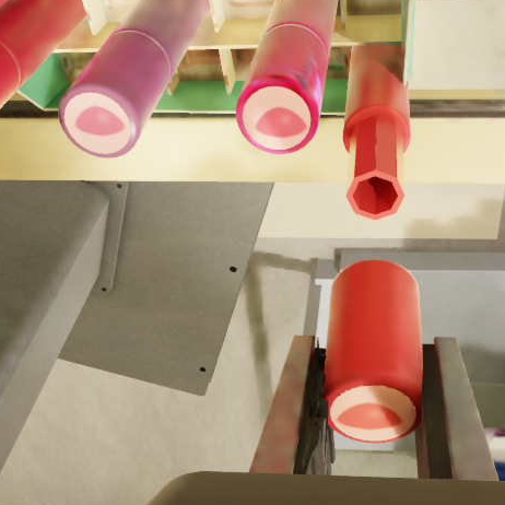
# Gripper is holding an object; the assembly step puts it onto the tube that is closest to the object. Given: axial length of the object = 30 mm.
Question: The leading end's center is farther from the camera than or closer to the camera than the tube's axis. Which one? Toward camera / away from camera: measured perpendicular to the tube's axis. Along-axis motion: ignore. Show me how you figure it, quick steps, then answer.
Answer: Leading end at (374, 292), tube at (375, 196)
Gap along the axis ≈ 28.9 mm
Pushed straight on, it lands at (376, 209)
Its miss has a component of 13.3 px farther from the camera
Scale that way ≈ 3.81 px/mm
Offset = 13.3 / 3.81 = 3.5 mm
So: Farther
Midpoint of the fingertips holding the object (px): (373, 385)
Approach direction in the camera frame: [0.08, -0.65, 0.75]
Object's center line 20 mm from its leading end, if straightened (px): (373, 367)
